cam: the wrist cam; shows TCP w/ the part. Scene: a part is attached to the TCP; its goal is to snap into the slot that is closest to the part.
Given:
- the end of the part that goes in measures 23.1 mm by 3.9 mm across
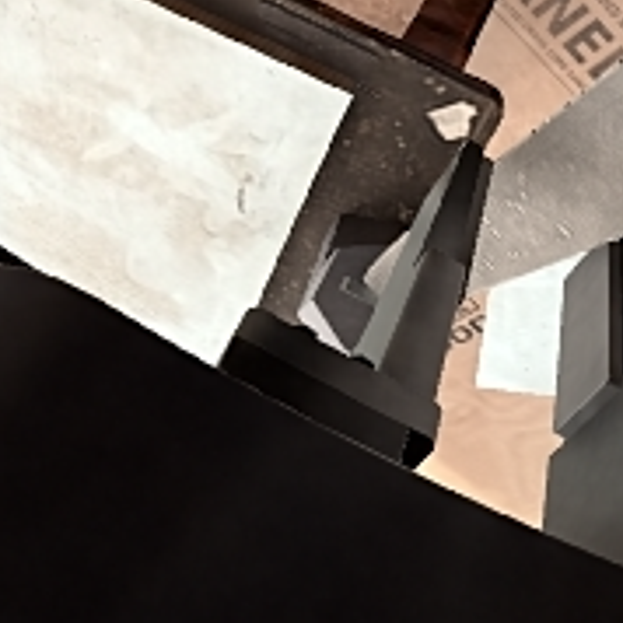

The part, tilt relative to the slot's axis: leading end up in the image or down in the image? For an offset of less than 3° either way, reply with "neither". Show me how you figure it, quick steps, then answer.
Leading end at x=379, y=295
50 mm back along its center line: x=409, y=278
If it were straight, that would be at x=409, y=273
The difference has a component of 4.5 px down in the image
At about 2.8 px/mm, that's 4.5 / 2.8 = 1.6 mm
Its back end leans asin(1.6 / 50) = 2° that way, so its leading end points up in the image
Answer: neither
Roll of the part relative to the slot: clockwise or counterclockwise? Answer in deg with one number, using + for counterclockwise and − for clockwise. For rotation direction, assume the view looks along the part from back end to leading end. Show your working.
Across its leading end, its midline runs from x=364, y=276 to x=394, y=314
Matched to the slot, that would run from x=358, y=284 to x=400, y=306
So it's rolled about 25° clockwise
Answer: -25
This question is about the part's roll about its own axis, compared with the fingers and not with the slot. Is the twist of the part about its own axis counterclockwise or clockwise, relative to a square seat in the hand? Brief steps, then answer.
Across its leading end, its midline runs from x=364, y=276 to x=394, y=314
Square in the fingers, that would run from x=358, y=283 to x=400, y=307
So it's rolled about 24° clockwise
Answer: clockwise
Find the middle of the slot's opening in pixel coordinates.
x=372, y=297
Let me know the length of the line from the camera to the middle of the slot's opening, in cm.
36.4 cm
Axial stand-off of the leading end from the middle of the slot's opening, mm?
Unclear from nearly end-on: roughly 0 to 22 mm. A look from the side would settle it.
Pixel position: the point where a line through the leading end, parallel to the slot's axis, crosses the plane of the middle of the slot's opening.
x=374, y=299
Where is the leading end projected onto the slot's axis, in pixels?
x=378, y=294
